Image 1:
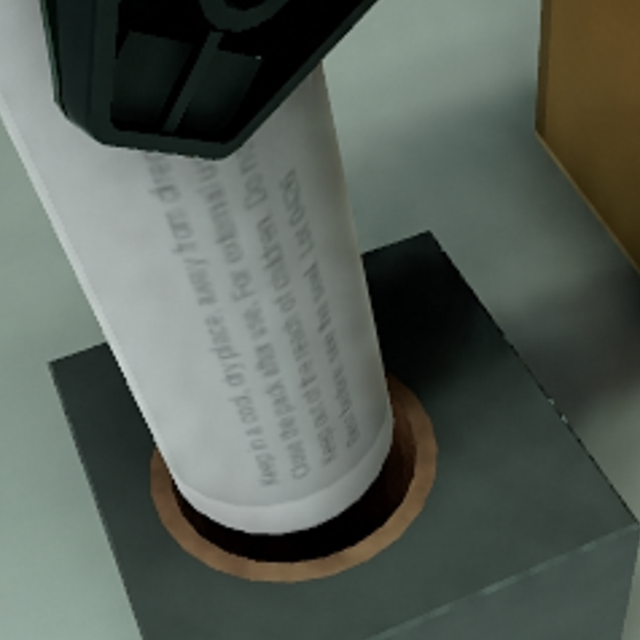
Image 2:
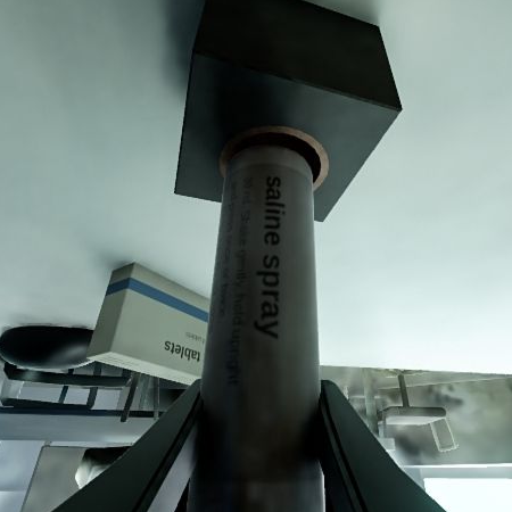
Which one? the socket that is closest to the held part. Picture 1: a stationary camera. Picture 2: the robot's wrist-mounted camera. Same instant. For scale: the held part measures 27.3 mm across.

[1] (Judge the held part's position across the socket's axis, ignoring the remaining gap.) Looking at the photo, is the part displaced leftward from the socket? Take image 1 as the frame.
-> Yes

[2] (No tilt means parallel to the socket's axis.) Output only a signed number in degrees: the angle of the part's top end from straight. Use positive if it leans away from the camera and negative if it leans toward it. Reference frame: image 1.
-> -2

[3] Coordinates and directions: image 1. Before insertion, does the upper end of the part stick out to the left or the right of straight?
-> left

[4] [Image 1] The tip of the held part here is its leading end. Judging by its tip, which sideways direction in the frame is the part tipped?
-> Right

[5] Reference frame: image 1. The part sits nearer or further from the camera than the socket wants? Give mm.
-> Further, 1 mm.
